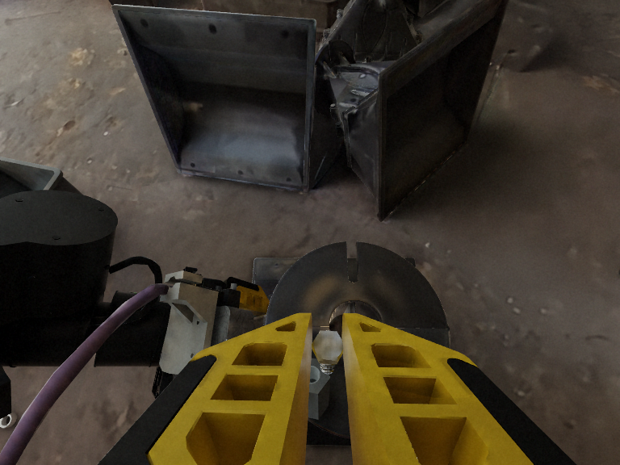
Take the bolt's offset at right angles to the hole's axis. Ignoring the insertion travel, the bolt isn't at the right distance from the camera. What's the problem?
It's too close to the camera.
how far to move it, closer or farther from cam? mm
farther, 3.3 mm
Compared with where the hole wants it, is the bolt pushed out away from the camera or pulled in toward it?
Pulled in
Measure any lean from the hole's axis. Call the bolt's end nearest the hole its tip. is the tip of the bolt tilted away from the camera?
yes
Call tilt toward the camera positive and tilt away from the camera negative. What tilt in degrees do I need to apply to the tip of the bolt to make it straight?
+5°
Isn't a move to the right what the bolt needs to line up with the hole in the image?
No
